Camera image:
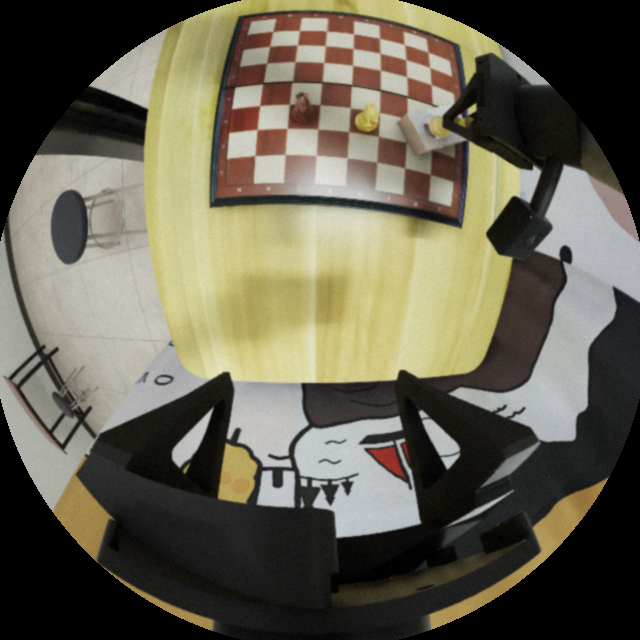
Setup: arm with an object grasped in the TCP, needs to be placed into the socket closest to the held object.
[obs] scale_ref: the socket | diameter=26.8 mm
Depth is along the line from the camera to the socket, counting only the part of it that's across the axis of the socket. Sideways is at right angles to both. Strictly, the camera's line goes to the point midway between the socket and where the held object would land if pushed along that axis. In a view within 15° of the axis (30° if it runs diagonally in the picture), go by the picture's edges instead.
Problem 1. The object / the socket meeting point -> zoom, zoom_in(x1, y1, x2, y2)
zoom_in(400, 70, 500, 170)
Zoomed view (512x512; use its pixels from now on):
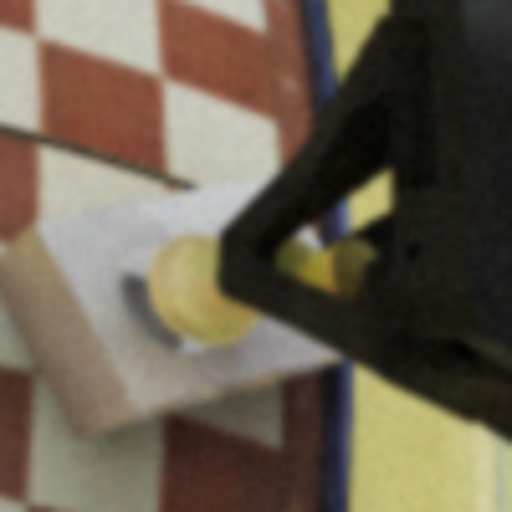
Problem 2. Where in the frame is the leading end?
[191, 290]
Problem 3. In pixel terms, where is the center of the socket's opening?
[174, 298]
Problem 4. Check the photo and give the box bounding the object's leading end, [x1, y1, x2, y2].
[146, 238, 234, 342]
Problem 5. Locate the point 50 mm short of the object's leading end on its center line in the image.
[358, 277]
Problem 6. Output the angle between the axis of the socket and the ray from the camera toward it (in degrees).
36°
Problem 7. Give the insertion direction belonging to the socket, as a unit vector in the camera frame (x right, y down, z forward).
[-0.03, -0.45, 0.89]
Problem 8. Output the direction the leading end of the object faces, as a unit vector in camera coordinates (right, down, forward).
[-0.20, -0.59, 0.78]
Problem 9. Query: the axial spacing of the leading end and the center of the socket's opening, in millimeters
7.6 mm
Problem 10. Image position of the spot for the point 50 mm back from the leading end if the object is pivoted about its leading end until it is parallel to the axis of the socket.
[321, 222]
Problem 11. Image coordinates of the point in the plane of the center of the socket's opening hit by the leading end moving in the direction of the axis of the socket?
[175, 299]
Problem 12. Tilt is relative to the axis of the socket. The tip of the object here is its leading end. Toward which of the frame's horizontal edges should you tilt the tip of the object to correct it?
Toward the bottom edge
